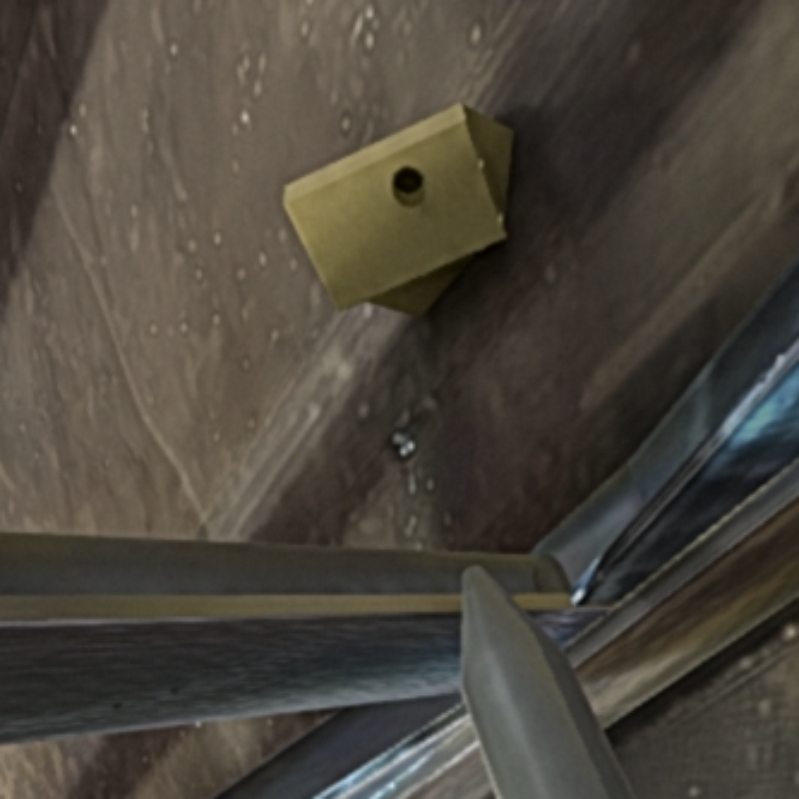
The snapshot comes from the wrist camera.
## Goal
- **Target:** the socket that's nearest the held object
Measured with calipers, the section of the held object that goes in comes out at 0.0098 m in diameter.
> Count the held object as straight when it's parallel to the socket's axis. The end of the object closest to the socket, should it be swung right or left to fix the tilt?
It should be swung right.
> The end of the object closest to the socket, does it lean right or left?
It leans left.
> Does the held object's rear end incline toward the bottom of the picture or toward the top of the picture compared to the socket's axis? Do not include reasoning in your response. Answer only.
Up
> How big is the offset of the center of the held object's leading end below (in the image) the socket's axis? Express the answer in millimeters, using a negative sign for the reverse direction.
+0.3
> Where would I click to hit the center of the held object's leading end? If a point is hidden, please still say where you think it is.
[473, 574]
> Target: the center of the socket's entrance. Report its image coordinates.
[409, 187]
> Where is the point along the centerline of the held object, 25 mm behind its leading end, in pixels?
[503, 649]
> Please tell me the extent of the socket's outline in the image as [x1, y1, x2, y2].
[391, 166, 426, 207]
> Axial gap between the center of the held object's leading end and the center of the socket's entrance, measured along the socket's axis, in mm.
Hard to tell when looking along the axis: probably 185 to 226 mm. A look from the side would help.
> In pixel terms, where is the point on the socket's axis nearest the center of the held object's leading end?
[471, 573]
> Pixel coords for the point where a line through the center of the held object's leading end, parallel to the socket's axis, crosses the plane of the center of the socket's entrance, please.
[410, 188]
